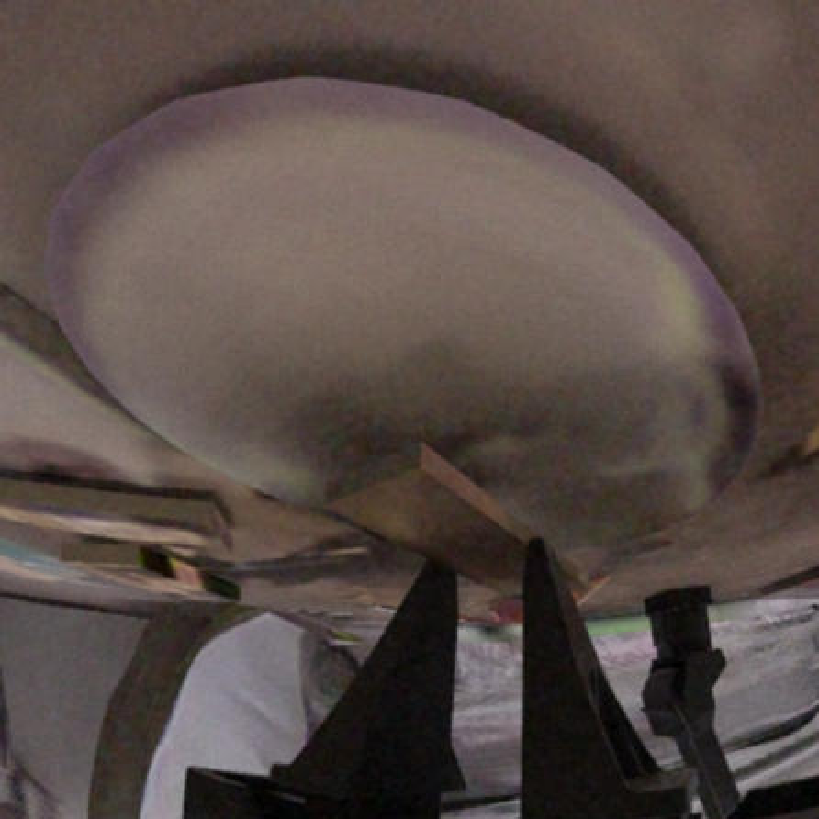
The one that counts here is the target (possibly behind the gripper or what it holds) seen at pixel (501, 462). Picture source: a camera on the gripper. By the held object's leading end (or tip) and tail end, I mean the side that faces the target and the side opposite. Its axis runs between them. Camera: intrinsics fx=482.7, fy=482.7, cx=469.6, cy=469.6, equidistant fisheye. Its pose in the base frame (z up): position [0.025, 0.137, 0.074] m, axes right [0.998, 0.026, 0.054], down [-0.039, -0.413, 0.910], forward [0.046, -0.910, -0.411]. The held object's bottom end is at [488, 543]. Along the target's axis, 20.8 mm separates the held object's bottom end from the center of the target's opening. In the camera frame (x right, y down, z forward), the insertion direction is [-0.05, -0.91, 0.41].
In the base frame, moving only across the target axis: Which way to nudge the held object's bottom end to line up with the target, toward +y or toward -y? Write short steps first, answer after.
Move to the right ≈ 5.8 mm, along [0.99, 0.10, 0.00]
Move further from the camera ≈ -10.1 mm, along [0.10, -0.99, 0.00]
y: 5.8 × 0.1 + -10.1 × -0.99 = 10.6 mm
Final answer: +y

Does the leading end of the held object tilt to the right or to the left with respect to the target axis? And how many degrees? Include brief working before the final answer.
Leading end at [488, 543]
10 mm back along its center line: [489, 576]
If it were straight, that would be at [490, 576]
The difference has a component of 0.9 px to the left
At about 3.51 px/mm, that's 0.9 / 3.51 = 0.3 mm
Its tail end leans asin(0.3 / 10) = 2° that way, so its leading end points to the right
Final answer: right, 2°

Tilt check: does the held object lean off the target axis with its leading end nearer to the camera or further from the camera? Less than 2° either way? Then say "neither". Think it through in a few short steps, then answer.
If it were straight, the held object would be seen about 75° from end-on
It's seen about 71° from end-on
Its tail end leans 75 - 71 = 4° nearer to the camera, so its leading end points further from the camera
Final answer: further

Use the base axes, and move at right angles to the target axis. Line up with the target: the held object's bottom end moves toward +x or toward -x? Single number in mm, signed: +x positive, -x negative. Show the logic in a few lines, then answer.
Move to the right ≈ 5.8 mm, along [0.99, 0.10, 0.00]
Move further from the camera ≈ -10.1 mm, along [0.10, -0.99, 0.00]
x: 5.8 × 0.99 + -10.1 × 0.1 = 4.7 mm
Final answer: 4.7

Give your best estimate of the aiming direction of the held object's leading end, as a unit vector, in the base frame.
[0.03, -0.06, -1.00]

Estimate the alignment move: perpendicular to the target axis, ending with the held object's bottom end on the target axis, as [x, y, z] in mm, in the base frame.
[4.8, 10.6, 0.0]

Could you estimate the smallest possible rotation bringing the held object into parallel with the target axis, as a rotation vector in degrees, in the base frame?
[3, 2, 0]

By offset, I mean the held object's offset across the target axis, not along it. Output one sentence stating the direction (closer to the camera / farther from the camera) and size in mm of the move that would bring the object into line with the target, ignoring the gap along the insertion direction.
Move it 10.1 mm closer to the camera.

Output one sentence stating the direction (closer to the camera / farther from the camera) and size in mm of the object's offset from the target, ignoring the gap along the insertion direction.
The object is 10.1 mm farther from the camera.
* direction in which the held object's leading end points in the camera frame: [-0.02, -0.89, 0.46]
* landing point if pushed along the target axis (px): [483, 478]
